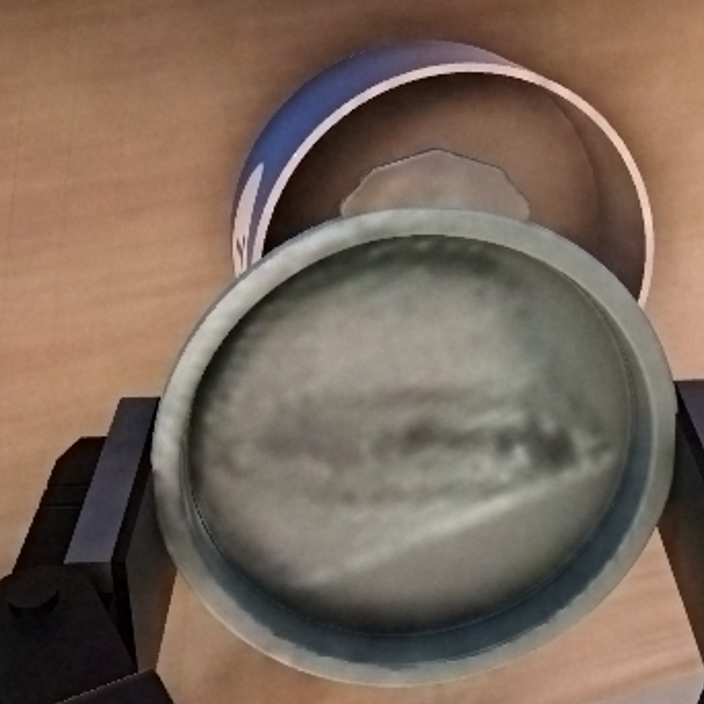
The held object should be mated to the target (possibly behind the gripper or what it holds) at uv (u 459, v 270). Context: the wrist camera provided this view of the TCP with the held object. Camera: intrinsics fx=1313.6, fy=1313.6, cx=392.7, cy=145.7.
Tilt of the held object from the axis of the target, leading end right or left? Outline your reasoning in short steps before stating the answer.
Leading end at (412, 428)
10 mm back along its center line: (423, 468)
If it were straight, that would be at (433, 462)
The difference has a component of 9.6 px left
At about 7.95 px/mm, that's 9.6 / 7.95 = 1.2 mm
Its rear end leans asin(1.2 / 10) = 7° that way, so its leading end points right
=> Right
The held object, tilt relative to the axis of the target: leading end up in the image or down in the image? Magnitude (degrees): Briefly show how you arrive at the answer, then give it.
Leading end at (412, 428)
10 mm back along its center line: (423, 468)
If it were straight, that would be at (433, 462)
The difference has a component of 4.2 px down in the image
At about 7.54 px/mm, that's 4.2 / 7.54 = 0.6 mm
Its rear end leans asin(0.6 / 10) = 3° that way, so its leading end points up in the image
=> Up, 3°
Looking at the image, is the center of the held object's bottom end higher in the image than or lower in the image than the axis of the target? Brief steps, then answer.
Leading end at (412, 428), target at (459, 270)
Gap along the axis ≈ 24.9 mm
Pushed straight in, it lands at (368, 357)
Its miss has a component of 78.7 px down in the image
Scale that way ≈ 6.42 px/mm
Offset = 78.7 / 6.42 = 12.3 mm
=> Lower
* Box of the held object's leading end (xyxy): [192, 222, 625, 616]
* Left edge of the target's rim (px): (257, 287)
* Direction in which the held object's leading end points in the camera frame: [-0.12, -0.28, 0.95]
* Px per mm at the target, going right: 6.5
